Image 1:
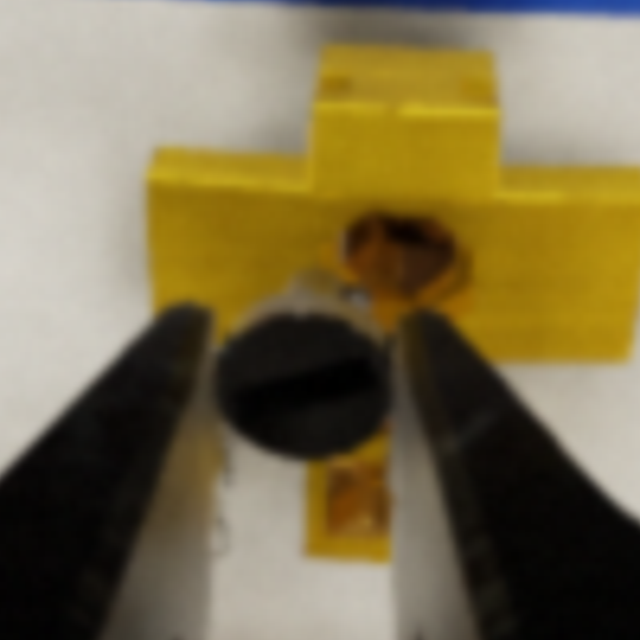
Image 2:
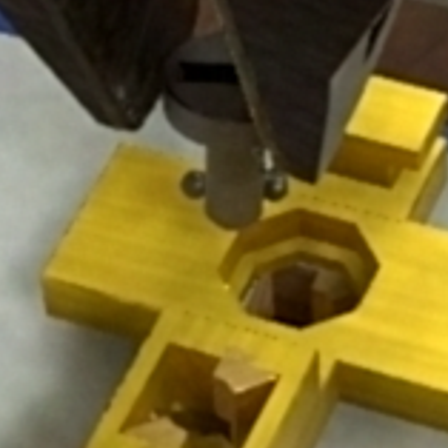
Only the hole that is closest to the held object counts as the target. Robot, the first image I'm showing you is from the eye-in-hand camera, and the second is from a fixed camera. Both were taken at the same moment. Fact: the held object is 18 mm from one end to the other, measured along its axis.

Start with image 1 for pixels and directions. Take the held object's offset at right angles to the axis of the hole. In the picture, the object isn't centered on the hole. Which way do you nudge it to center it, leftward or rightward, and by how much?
Rightward, 7.3 mm
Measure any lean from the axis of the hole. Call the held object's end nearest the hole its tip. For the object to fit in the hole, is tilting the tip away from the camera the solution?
No
